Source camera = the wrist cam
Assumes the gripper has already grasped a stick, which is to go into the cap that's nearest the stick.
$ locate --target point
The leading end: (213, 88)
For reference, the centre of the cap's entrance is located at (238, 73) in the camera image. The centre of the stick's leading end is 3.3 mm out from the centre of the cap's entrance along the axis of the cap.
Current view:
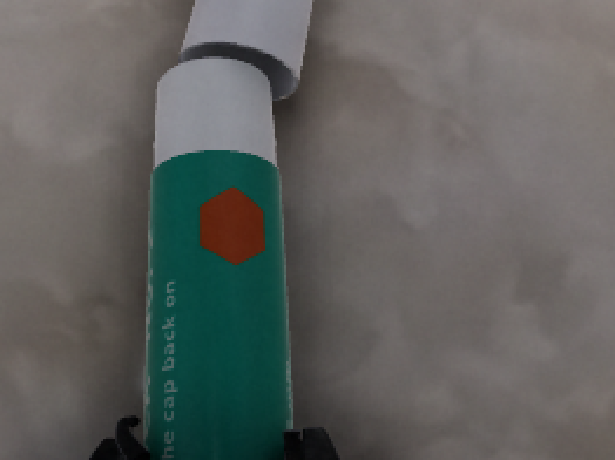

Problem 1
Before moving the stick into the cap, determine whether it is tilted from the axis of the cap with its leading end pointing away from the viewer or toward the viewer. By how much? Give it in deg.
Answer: 8° away
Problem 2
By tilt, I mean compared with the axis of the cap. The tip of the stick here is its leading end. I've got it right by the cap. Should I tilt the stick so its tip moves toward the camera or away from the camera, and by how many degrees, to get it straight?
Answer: Tip toward the camera, 8°
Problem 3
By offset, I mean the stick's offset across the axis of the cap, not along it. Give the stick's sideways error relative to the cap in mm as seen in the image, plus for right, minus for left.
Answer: -3 mm
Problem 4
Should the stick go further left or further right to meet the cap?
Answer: right
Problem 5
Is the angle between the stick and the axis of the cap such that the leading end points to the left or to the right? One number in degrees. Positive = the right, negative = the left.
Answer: -13
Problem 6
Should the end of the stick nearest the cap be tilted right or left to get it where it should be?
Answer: right
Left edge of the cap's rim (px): (181, 60)
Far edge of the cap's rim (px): (231, 97)
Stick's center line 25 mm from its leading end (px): (216, 236)
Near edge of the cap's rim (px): (245, 46)
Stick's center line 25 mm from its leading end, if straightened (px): (175, 238)
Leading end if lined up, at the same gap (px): (233, 91)
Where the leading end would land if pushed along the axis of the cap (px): (218, 70)
